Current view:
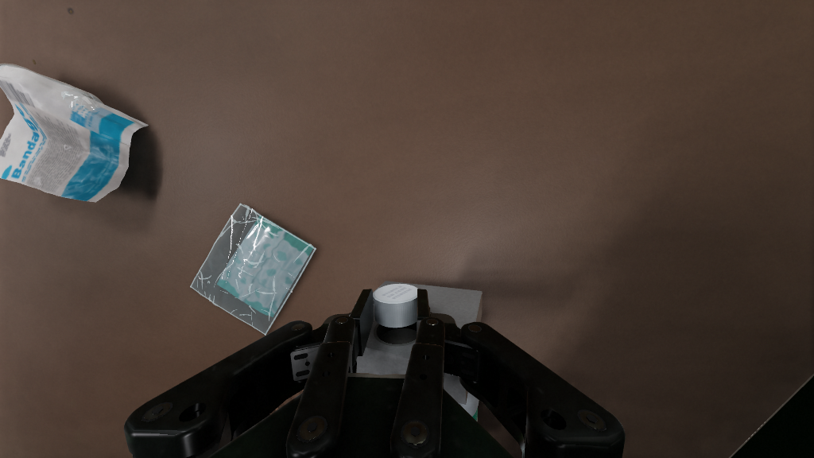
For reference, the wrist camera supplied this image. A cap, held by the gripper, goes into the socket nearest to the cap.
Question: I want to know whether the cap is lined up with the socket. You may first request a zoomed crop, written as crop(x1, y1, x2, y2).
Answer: crop(350, 270, 450, 370)
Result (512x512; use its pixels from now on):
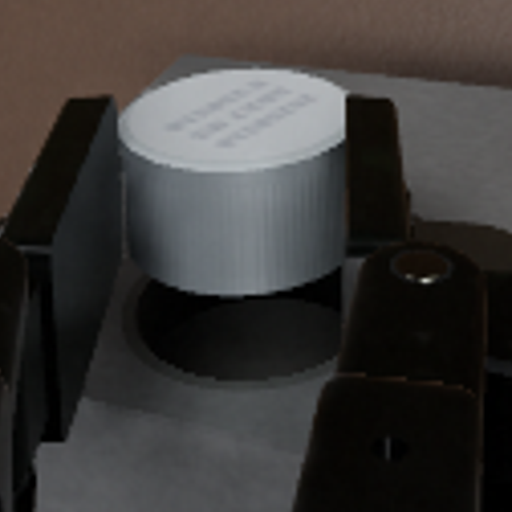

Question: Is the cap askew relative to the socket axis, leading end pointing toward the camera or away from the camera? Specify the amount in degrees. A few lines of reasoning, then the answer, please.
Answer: Leading end at (245, 230)
10 mm back along its center line: (241, 155)
If it were straight, that would be at (240, 156)
The difference has a component of 1.5 px away from the camera
At about 3.83 px/mm, that's 1.5 / 3.83 = 0.4 mm
Its back end leans asin(0.4 / 10) = 2° that way, so its leading end points toward the camera
Final answer: toward, 2°

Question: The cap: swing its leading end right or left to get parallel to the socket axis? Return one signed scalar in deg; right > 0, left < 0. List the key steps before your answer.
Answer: Leading end at (245, 230)
10 mm back along its center line: (241, 155)
If it were straight, that would be at (240, 156)
The difference has a component of 1.2 px right
At about 8.02 px/mm, that's 1.2 / 8.02 = 0.1 mm
Its back end leans asin(0.1 / 10) = 1° that way, so its leading end points left
Final answer: 1
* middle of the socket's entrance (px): (255, 301)
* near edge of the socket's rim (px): (261, 379)
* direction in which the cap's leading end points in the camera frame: [0.04, 0.99, 0.16]
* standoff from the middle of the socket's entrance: 10.1 mm
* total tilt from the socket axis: 2°
